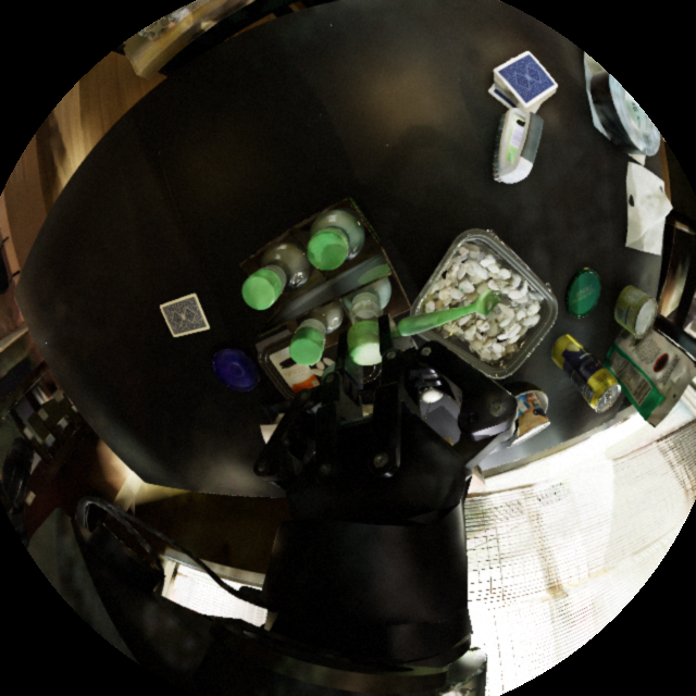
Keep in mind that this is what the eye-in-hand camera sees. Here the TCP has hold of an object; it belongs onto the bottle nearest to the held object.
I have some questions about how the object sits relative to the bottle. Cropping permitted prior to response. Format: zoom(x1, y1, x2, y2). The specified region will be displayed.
zoom(310, 270, 420, 380)
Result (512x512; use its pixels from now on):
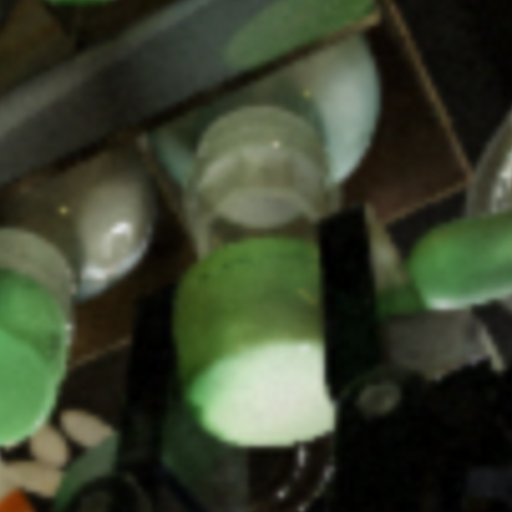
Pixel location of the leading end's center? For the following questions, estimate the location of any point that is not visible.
(262, 296)
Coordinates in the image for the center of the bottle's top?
(262, 247)
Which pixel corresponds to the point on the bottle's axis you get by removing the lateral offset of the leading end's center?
(263, 280)
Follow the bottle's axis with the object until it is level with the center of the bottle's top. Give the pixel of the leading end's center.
(261, 262)
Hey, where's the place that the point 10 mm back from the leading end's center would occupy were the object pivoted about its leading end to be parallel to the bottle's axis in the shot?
(263, 331)
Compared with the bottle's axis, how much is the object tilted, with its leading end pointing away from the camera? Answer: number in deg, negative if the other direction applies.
-21.8
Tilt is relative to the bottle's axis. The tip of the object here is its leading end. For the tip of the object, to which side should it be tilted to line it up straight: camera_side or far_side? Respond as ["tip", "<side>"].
["tip", "far_side"]
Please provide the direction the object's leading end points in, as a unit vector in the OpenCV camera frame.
[-0.07, -0.80, 0.60]
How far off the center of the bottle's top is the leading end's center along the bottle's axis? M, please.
0.0104 m
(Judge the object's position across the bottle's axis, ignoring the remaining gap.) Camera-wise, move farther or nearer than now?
Nearer
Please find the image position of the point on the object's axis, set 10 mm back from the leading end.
(271, 351)
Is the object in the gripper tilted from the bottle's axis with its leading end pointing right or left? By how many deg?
5.6° left
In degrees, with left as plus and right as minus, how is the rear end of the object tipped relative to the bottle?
-5.6°
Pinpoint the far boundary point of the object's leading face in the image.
(260, 349)
